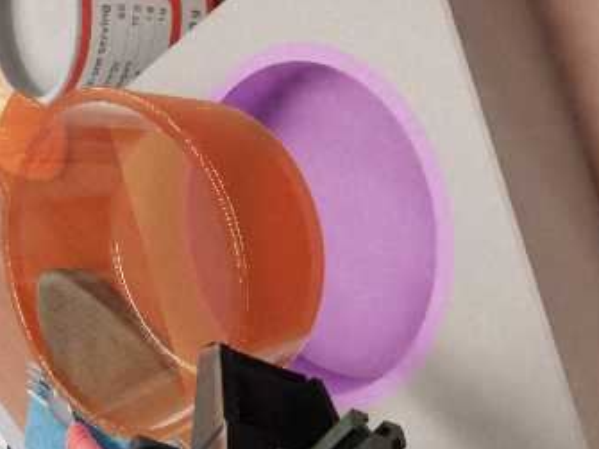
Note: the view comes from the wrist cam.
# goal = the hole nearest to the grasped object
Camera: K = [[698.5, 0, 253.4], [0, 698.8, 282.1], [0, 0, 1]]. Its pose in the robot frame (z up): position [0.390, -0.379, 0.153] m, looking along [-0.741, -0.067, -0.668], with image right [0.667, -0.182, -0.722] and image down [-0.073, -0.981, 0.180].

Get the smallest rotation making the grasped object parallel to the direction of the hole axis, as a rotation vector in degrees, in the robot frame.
[-1, -8, 0]
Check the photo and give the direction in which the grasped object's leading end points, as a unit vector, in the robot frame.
[-0.14, 0.01, -0.99]
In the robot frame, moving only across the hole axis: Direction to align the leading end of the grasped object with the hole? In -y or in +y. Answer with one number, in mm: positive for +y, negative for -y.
-0.2
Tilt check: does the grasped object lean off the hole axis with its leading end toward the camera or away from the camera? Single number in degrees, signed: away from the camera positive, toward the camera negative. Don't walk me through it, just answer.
8
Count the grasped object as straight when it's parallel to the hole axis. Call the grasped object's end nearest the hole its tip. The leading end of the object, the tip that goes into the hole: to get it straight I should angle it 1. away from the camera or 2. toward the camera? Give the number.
2
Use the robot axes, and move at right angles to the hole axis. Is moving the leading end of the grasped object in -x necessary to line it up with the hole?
No
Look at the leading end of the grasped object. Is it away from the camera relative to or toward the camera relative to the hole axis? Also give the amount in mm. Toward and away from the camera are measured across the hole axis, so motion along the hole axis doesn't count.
Away, 28.1 mm
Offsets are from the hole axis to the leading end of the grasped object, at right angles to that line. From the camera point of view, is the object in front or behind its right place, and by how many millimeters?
Behind, 28.1 mm
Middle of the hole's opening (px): (291, 234)
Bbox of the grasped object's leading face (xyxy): [113, 103, 328, 386]
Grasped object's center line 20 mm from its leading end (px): (156, 260)
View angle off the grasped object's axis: 43°
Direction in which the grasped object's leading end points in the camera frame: [0.62, -0.18, 0.77]
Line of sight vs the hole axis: 44°
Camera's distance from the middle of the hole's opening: 18.3 cm
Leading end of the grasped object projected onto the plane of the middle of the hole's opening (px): (222, 246)
